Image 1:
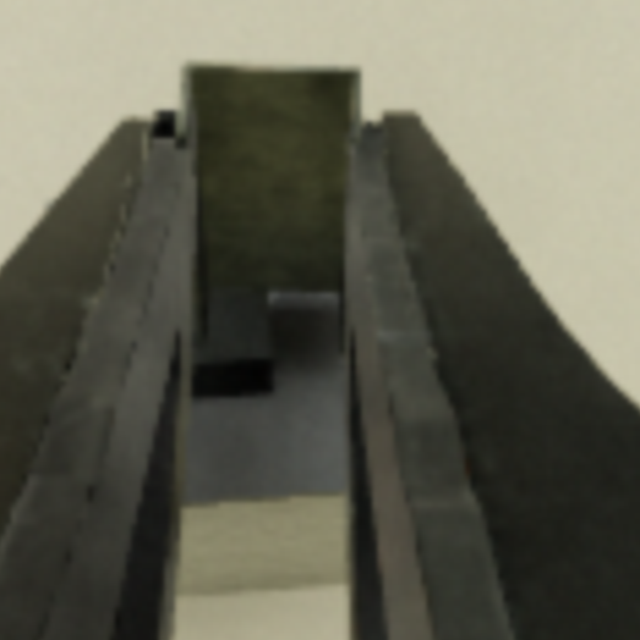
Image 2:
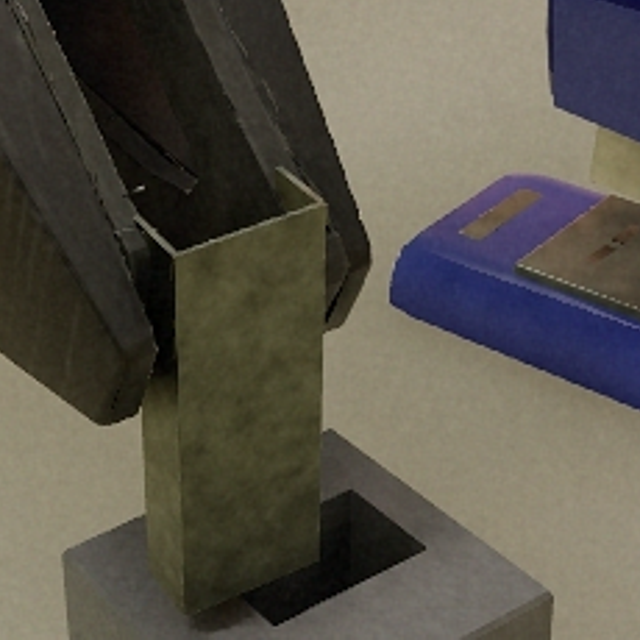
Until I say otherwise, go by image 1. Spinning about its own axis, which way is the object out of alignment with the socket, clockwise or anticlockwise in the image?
It's out clockwise.

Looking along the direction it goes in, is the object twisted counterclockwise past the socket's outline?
No.

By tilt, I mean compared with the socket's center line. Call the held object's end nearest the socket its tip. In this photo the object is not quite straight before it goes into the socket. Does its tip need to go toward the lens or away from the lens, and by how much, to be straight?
Away from the lens, 3.7°

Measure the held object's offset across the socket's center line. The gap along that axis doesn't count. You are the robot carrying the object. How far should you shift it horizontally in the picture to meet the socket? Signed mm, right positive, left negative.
-8 mm

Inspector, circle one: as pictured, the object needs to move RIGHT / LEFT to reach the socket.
Left

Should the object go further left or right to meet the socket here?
left

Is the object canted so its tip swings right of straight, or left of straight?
Left
